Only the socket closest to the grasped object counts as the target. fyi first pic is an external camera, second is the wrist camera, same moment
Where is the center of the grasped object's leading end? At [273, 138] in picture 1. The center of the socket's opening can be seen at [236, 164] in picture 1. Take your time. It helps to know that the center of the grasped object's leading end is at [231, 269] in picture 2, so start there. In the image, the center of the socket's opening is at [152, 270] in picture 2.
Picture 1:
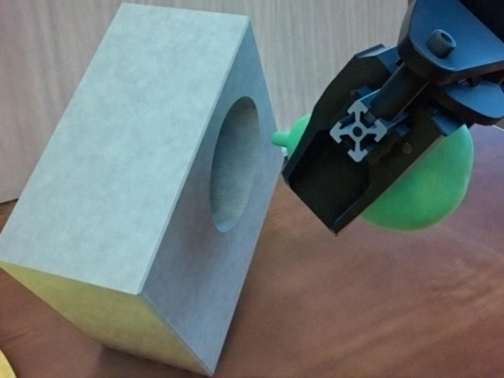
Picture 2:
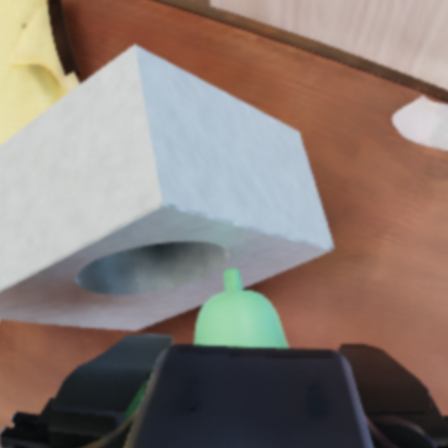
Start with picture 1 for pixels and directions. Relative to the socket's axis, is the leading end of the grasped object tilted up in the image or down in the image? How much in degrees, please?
Up, 1.3 degrees
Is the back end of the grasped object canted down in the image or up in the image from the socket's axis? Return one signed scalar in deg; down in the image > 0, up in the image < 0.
+1.3
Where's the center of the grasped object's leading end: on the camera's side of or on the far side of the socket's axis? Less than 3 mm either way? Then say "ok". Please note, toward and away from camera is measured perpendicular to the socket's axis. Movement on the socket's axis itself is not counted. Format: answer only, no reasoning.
Far side
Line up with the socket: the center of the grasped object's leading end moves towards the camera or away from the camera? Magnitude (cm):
Towards, 1.8 cm
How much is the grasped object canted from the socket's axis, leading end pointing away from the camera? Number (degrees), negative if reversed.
+7.1
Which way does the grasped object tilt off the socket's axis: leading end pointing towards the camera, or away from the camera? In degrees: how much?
Away, 7.1 degrees
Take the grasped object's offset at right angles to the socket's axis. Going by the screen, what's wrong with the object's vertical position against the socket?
It's high
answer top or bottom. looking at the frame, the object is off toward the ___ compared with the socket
top
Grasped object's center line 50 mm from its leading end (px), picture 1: [431, 167]
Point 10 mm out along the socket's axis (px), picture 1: [268, 169]
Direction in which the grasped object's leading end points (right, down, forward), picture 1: [-0.89, -0.20, 0.41]
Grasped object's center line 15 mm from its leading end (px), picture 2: [237, 326]
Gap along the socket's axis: 0.5 cm
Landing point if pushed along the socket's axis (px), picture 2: [227, 252]
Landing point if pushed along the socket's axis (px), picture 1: [259, 135]
